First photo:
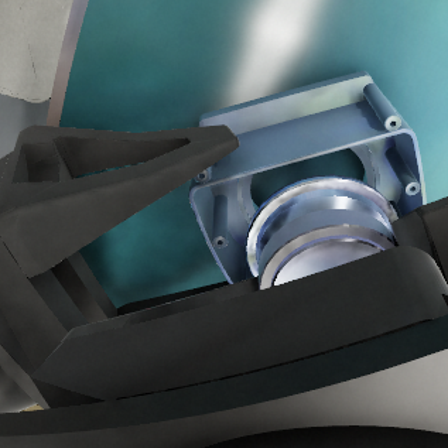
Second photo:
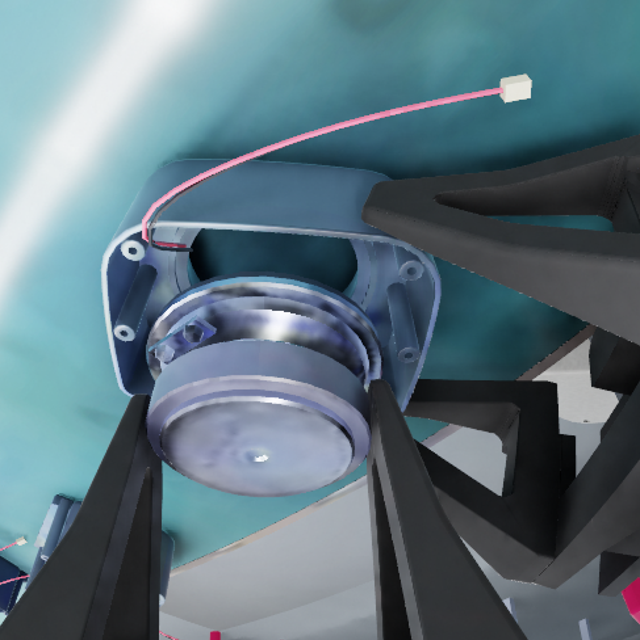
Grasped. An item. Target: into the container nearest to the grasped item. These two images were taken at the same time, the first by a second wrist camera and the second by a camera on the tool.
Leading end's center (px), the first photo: (323, 242)
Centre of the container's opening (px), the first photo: (319, 227)
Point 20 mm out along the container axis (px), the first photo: (329, 264)
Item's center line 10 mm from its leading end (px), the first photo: (327, 260)
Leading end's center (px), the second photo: (264, 357)
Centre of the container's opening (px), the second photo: (266, 332)
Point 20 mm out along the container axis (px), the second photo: (260, 395)
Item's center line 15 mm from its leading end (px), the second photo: (260, 411)
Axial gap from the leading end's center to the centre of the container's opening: 8.7 mm
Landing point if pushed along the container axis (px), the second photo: (267, 332)
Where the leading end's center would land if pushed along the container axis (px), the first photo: (319, 227)

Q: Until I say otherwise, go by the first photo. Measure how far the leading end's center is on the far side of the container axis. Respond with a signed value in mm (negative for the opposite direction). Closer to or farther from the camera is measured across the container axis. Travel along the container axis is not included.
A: 0.1

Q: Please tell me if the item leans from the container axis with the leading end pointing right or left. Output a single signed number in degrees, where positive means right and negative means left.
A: 1

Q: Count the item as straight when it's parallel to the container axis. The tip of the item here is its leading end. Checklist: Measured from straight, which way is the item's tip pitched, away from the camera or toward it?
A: The tip is pitched 5° away from the camera.

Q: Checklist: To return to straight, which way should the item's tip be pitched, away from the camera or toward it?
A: The tip should be pitched 5° toward the camera.
